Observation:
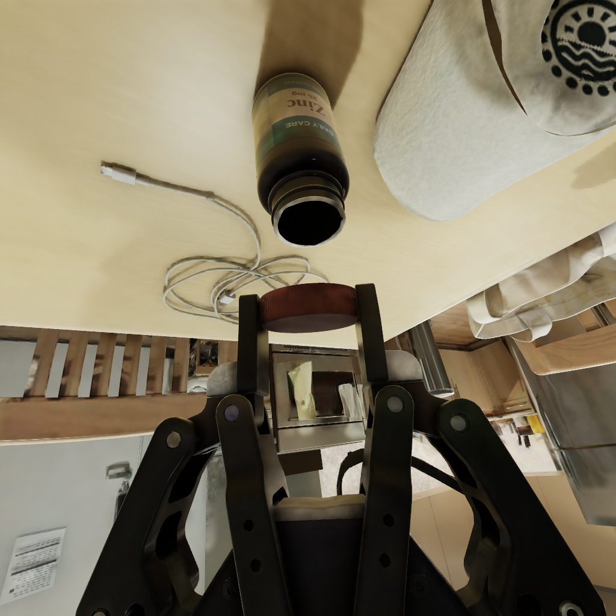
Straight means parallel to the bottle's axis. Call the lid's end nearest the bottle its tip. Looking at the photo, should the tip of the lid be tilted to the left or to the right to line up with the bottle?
To the left.
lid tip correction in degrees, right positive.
-4
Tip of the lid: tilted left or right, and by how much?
Right by 4°
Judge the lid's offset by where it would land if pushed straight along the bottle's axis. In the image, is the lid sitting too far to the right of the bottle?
No
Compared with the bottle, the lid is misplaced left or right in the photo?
Left
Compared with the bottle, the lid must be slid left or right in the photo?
Right
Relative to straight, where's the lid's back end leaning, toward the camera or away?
It's leaning away from the camera.
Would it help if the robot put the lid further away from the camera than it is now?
Yes
